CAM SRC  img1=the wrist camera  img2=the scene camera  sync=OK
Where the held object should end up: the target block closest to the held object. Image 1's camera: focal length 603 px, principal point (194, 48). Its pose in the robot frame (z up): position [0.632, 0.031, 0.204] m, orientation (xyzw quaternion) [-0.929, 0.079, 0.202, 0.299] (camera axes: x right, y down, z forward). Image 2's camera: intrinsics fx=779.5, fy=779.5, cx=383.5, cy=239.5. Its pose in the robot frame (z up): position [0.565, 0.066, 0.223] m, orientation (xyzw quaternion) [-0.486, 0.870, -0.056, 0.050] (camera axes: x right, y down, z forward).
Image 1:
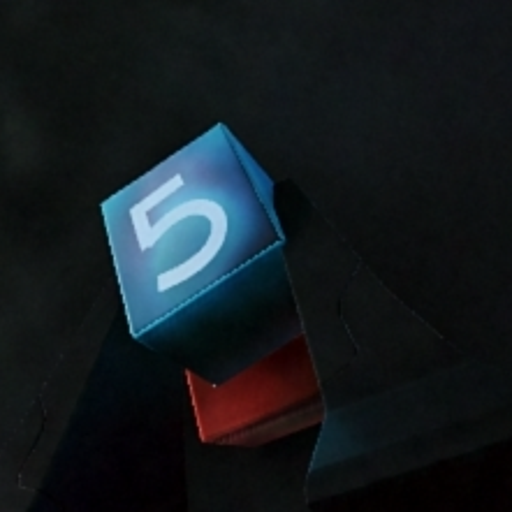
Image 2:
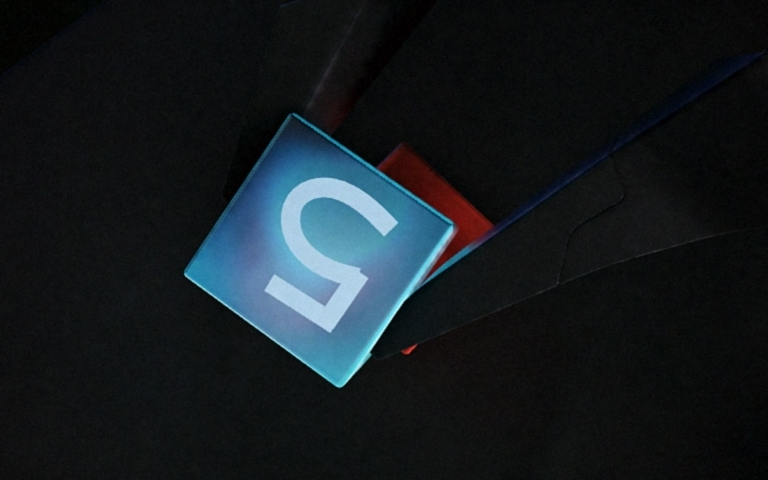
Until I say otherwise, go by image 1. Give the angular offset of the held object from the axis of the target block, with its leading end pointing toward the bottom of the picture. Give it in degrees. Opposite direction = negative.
+5

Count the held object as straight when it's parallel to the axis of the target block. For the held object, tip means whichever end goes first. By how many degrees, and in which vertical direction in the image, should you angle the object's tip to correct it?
5° up

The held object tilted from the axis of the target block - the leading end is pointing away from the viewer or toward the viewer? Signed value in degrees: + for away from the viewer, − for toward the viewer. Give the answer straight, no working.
-9

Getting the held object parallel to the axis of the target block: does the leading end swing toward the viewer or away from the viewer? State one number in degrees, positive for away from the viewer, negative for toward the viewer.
+9

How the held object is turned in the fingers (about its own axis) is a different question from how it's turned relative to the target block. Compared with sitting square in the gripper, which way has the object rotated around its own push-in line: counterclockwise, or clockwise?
It has rotated counterclockwise, by 11 degrees.

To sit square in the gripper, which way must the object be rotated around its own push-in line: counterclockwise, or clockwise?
It must be rotated clockwise, by 11 degrees.

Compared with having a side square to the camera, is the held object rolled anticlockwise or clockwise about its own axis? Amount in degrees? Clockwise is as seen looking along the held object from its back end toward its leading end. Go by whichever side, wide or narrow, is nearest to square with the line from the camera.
22° clockwise

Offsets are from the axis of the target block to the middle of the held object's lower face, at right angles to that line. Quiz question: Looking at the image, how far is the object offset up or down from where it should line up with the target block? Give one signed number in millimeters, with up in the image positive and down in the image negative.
+10.3 mm

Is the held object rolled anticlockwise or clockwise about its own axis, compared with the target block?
anticlockwise

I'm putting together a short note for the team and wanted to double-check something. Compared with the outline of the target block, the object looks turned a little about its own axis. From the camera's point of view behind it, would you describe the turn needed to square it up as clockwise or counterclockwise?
Clockwise
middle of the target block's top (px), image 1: (245, 338)
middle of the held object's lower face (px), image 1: (252, 282)
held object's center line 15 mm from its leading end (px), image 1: (218, 253)
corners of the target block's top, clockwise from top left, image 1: (167, 294), (285, 242), (339, 390), (200, 444)
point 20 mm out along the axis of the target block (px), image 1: (206, 319)
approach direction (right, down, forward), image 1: [0.42, 0.52, 0.74]
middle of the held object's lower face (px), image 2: (348, 247)
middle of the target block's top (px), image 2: (404, 245)
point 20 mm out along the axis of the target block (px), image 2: (403, 228)
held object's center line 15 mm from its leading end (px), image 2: (333, 248)
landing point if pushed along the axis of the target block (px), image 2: (350, 251)
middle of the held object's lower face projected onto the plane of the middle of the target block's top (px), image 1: (260, 288)
